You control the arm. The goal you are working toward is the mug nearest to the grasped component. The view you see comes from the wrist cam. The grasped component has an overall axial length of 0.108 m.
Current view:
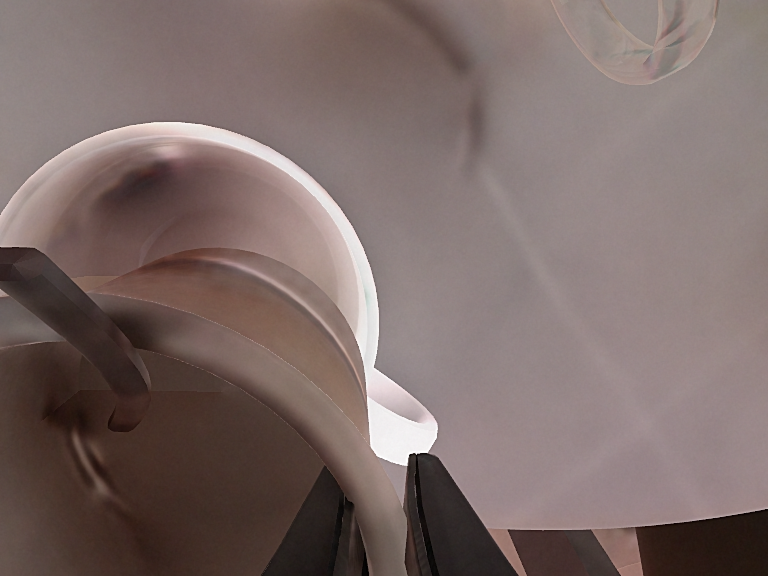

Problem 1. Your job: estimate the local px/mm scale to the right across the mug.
4.0

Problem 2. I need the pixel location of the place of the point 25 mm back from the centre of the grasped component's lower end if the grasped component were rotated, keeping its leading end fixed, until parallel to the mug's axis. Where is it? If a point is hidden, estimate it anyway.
[201, 428]

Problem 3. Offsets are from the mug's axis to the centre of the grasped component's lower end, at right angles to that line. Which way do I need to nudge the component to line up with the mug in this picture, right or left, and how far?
Left, 11.7 mm

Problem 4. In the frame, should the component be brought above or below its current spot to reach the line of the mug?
Above

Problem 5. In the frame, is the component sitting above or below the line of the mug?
Below

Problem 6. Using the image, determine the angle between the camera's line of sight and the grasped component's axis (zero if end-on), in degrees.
23

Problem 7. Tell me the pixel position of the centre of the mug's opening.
[179, 327]

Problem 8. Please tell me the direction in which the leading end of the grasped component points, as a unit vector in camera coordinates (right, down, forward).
[-0.03, -0.20, 0.98]

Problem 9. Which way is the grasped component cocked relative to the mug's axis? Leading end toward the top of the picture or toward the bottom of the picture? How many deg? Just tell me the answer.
1 degree up

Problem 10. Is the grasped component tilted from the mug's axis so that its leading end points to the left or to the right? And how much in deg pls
1 degree right

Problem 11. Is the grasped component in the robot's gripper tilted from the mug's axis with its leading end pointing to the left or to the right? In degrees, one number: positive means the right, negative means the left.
+1

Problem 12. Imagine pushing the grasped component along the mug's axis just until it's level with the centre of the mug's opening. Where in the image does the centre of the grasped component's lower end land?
[228, 378]

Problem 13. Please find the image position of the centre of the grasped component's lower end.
[222, 389]

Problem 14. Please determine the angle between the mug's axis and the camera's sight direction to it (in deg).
20

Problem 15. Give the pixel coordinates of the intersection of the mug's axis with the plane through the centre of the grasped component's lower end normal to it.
[171, 335]

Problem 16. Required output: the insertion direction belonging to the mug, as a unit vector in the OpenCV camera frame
[-0.05, -0.19, 0.98]
